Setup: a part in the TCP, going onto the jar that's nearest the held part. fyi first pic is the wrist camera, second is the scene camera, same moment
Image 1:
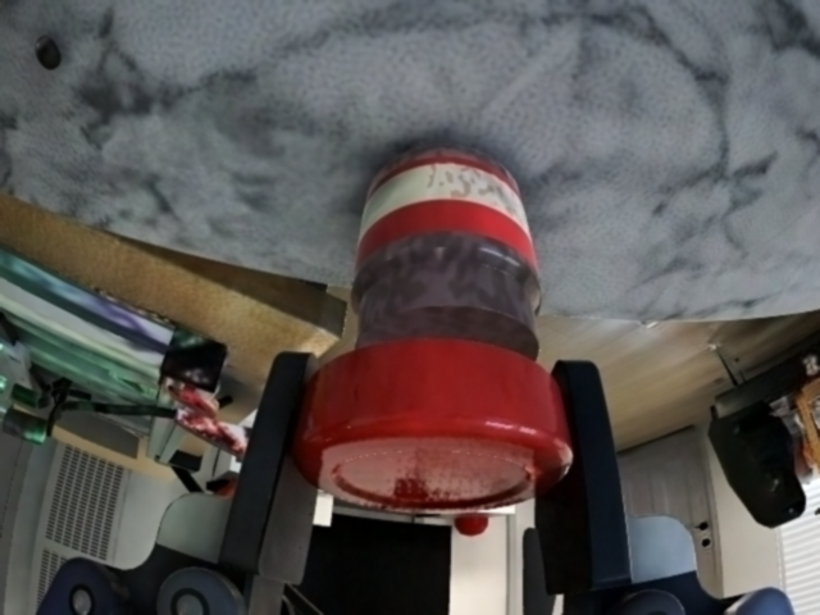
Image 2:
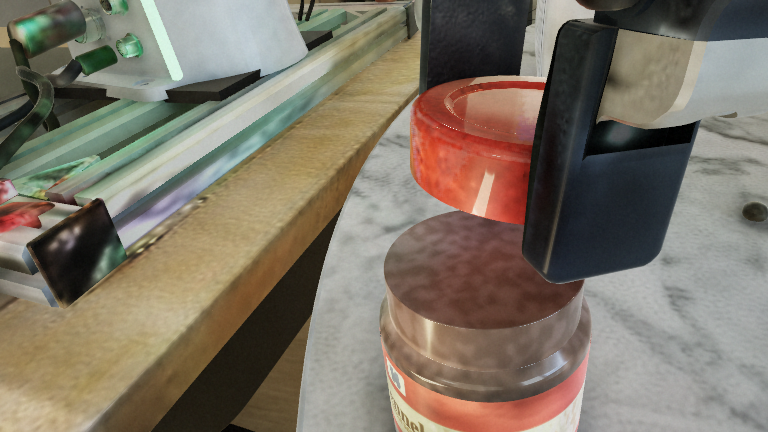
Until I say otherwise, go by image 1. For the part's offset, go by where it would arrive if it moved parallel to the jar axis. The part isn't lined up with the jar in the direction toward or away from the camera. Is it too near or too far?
Too near
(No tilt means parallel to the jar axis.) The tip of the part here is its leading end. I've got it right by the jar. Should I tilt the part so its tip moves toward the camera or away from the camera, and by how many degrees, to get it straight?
Tip toward the camera, 7°
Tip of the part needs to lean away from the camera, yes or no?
No
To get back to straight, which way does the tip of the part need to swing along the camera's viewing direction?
Toward the camera
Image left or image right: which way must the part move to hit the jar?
Image right
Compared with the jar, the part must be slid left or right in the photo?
Right
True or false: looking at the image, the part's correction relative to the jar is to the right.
True
